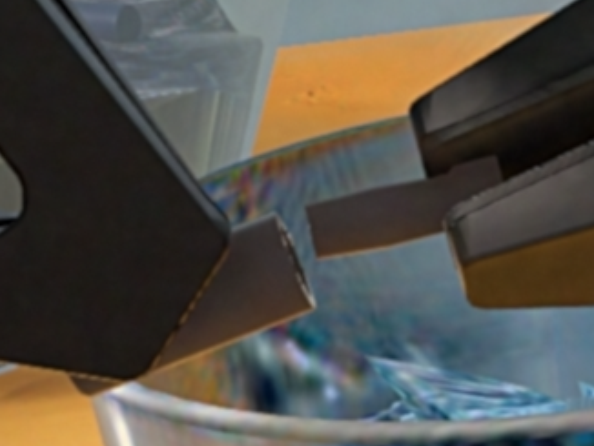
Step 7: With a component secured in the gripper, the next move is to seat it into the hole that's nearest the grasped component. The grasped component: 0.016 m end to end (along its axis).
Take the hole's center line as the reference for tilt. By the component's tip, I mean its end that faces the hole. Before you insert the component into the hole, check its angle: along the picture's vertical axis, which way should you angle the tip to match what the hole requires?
Down
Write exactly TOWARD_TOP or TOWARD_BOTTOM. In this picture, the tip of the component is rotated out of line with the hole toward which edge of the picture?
TOWARD_TOP
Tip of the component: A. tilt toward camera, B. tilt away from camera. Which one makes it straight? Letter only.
B
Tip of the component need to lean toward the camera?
No
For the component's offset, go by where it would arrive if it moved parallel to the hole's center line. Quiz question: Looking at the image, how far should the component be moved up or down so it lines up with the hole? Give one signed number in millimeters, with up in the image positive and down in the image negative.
-1.7 mm
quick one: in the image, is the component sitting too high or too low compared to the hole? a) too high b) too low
a
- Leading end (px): [310, 232]
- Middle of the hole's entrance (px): [294, 260]
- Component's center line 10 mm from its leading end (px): [430, 206]
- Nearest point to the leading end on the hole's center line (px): [317, 252]
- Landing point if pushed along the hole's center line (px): [287, 241]
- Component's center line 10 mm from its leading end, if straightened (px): [425, 188]
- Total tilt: 10 deg
